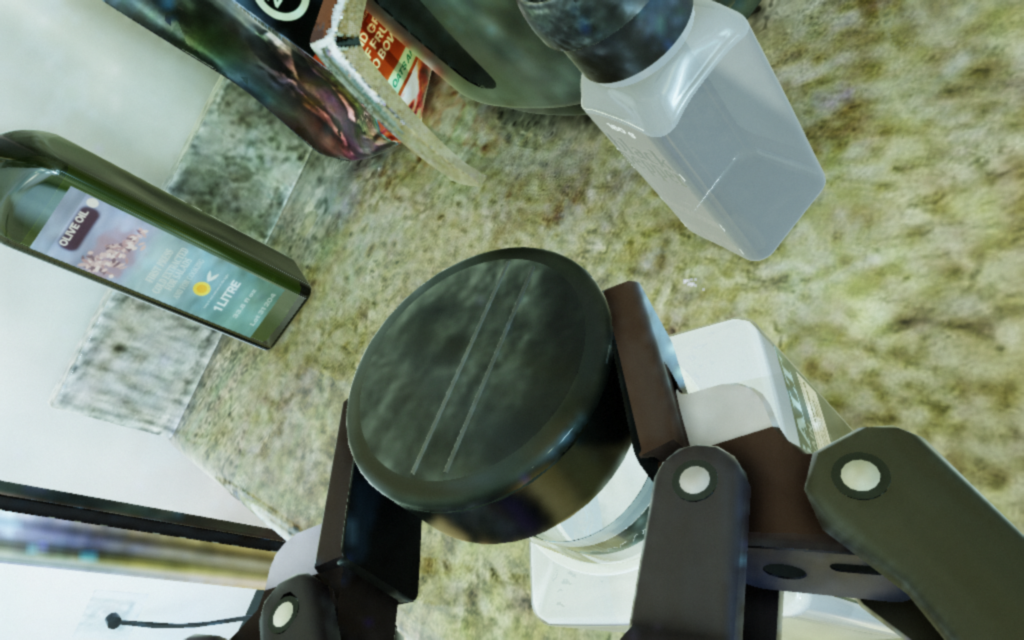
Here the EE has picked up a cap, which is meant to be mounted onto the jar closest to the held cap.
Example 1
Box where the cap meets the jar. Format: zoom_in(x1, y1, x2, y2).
zoom_in(270, 190, 720, 640)
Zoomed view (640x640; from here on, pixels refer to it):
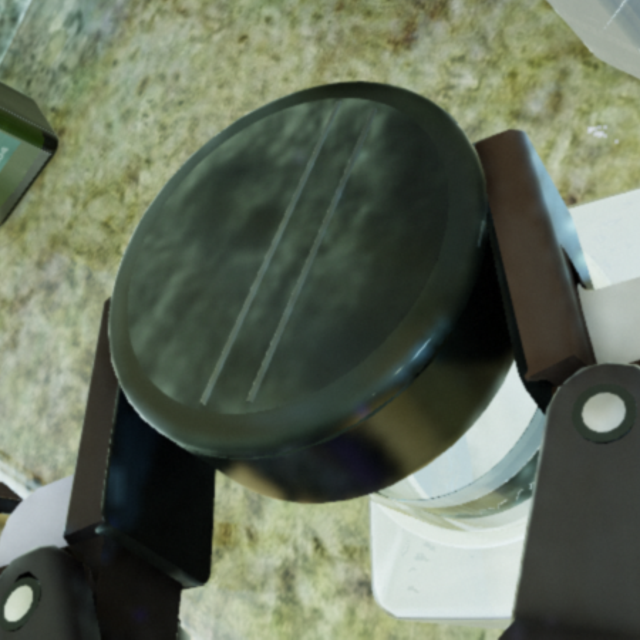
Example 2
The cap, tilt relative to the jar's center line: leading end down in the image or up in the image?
Down
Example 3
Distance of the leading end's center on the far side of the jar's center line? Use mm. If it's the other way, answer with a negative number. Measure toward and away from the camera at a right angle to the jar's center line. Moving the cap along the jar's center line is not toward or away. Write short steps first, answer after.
Leading end at [346, 312], jar at [419, 347]
Gap along the axis ≈ 19.2 mm
Pushed straight on, it lands at [420, 347]
Its miss has a component of 1.0 px toward the camera
Scale that way ≈ 5.14 px/mm
Offset = 1.0 / 5.14 = 0.2 mm
Answer: -0.2
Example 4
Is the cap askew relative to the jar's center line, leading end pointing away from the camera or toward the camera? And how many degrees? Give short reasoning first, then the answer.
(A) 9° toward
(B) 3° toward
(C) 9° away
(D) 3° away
Leading end at [346, 312]
10 mm back along its center line: [313, 277]
If it were straight, that would be at [301, 291]
The difference has a component of 3.2 px toward the camera
At about 5.25 px/mm, that's 3.2 / 5.25 = 0.6 mm
Its rear end leans asin(0.6 / 10) = 3° that way, so its leading end points away from the camera
Answer: D
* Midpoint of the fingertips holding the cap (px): [328, 241]
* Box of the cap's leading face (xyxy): [185, 157, 532, 504]
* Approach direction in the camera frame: [0.61, 0.38, 0.70]
